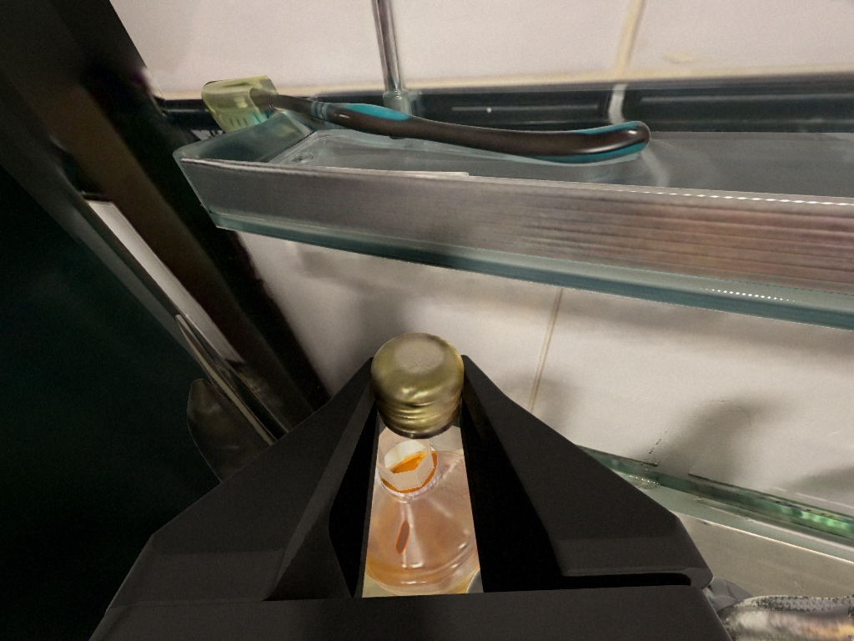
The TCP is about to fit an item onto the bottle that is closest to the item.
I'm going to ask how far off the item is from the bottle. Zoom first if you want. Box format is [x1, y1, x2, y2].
[350, 310, 560, 520]
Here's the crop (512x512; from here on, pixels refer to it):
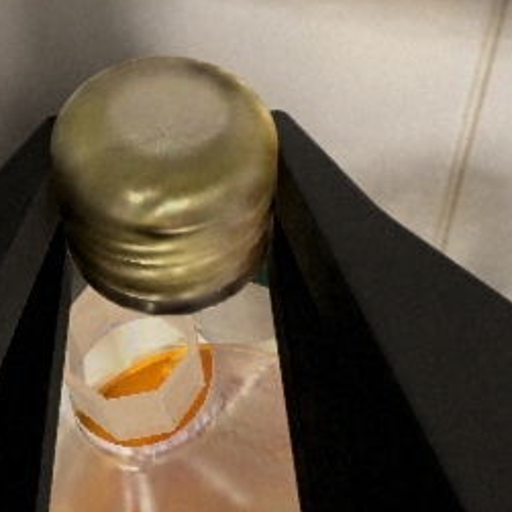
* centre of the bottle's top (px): (127, 333)
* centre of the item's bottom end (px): (169, 216)
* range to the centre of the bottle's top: 14.2 cm
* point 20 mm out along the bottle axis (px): (105, 274)
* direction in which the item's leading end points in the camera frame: [-0.01, 0.69, 0.72]
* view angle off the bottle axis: 26°
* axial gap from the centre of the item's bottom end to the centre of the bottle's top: 29.9 mm
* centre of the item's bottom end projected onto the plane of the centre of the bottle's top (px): (190, 313)

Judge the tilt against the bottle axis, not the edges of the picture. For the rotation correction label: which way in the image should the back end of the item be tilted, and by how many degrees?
Left, 6°

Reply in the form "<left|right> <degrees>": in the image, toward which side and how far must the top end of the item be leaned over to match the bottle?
left 6
